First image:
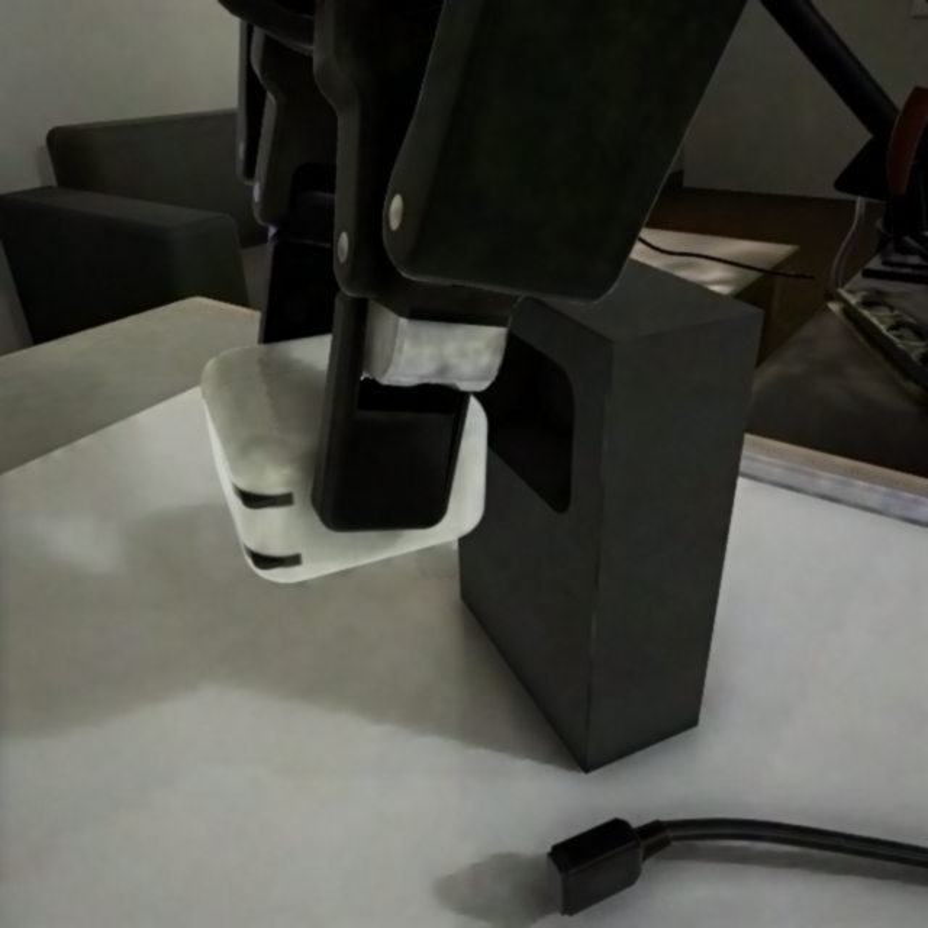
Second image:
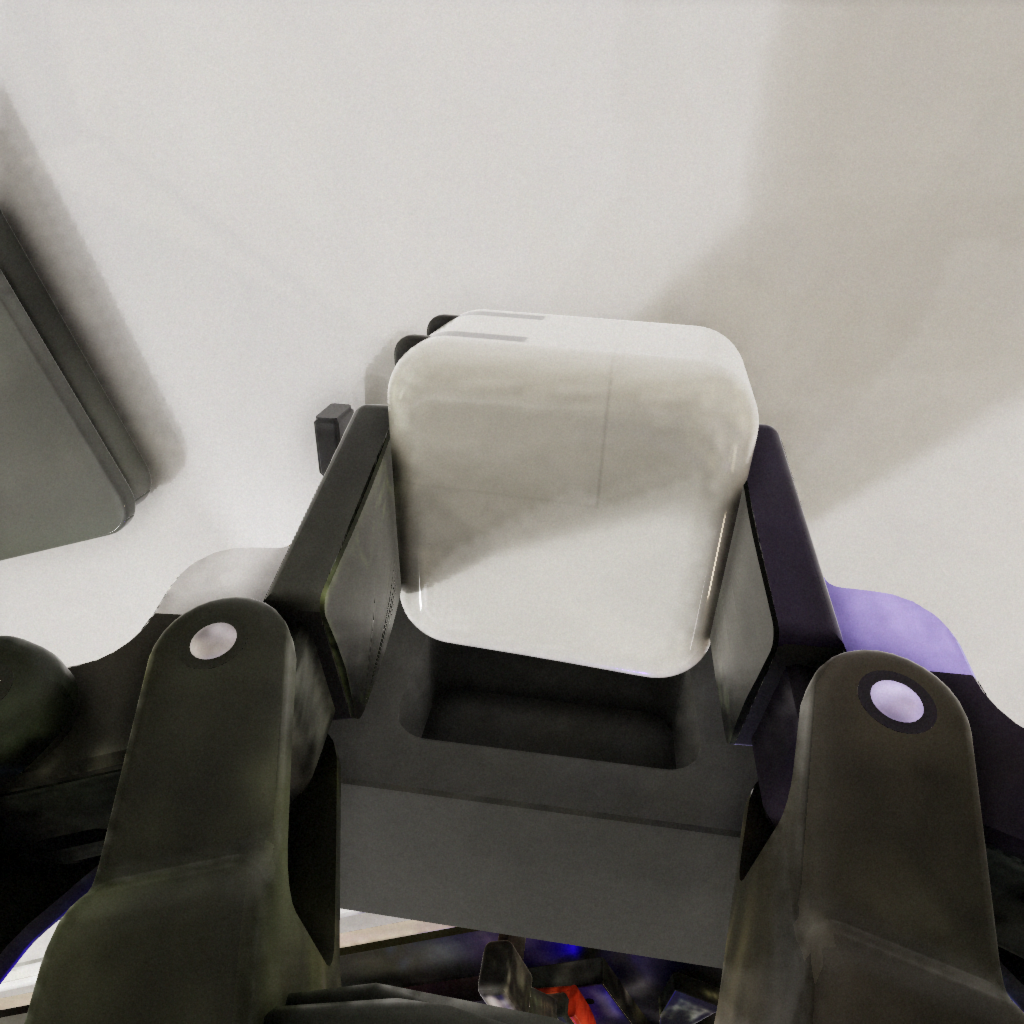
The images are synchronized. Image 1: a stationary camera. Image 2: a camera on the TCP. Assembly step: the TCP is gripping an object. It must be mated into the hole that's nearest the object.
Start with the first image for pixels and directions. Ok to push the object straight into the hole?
Not yet. Turn the object 4.9 degrees counterclockwise, as seen from its back end. Then push it straight in.
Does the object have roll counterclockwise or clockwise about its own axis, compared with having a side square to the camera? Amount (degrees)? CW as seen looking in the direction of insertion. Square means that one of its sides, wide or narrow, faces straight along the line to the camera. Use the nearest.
Clockwise, 32.7 degrees
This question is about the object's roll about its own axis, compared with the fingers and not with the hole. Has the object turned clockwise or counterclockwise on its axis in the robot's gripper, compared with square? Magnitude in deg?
Clockwise, 7.1 degrees
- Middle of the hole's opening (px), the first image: (512, 404)
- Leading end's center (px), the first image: (451, 419)
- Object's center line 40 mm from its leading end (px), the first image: (250, 461)
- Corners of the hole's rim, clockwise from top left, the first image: (463, 299), (575, 375), (569, 525), (467, 426)
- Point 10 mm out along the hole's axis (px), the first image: (468, 414)
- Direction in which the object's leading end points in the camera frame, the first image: [0.91, -0.21, 0.34]
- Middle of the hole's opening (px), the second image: (551, 681)
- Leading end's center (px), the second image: (557, 615)
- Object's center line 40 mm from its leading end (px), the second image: (576, 372)
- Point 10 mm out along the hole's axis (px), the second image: (554, 635)
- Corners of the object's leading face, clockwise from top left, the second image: (463, 557), (680, 590), (680, 691), (415, 644)
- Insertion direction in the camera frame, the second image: [-0.03, 0.88, 0.47]
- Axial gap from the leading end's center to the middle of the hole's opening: 13.8 mm
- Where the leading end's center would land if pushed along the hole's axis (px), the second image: (552, 681)
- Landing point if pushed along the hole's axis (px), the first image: (512, 405)
